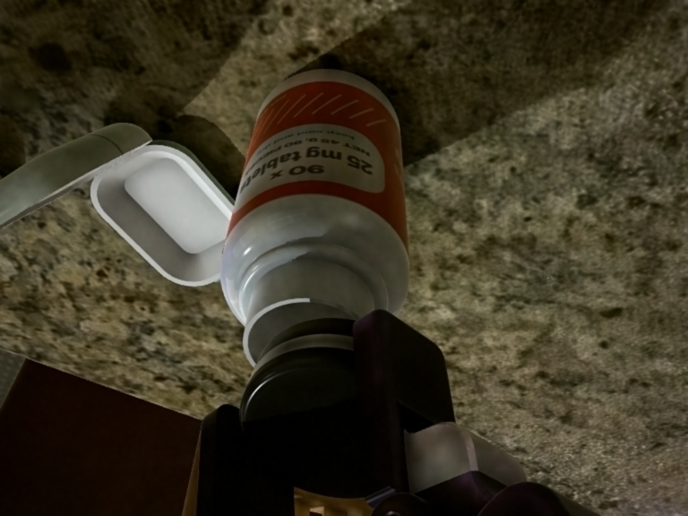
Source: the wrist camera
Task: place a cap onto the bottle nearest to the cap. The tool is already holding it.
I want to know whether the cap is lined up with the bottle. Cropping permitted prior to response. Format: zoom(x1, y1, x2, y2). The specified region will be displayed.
zoom(250, 166, 600, 516)
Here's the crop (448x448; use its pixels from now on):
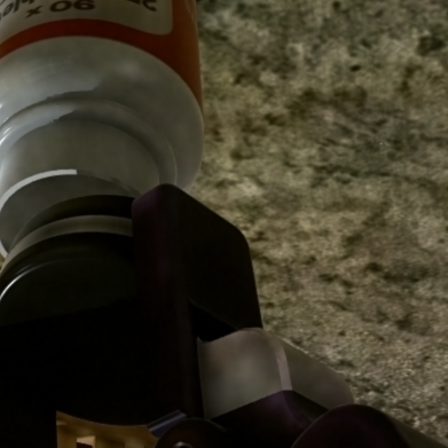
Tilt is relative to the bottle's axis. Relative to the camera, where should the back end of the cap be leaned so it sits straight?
Away from the camera
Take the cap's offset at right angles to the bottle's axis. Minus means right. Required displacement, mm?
8.5 mm
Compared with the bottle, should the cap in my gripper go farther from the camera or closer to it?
It should go farther from the camera.
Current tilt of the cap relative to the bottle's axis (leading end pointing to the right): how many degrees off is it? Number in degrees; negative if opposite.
8
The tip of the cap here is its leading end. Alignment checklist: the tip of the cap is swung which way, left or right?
right
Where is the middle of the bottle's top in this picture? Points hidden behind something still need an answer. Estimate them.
(75, 232)
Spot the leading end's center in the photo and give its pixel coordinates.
(119, 285)
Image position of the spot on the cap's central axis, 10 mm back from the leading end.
(109, 327)
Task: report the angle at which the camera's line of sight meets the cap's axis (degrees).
44
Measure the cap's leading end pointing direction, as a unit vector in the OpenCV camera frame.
[0.17, -0.53, 0.83]
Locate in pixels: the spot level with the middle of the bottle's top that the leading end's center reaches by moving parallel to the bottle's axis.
(122, 223)
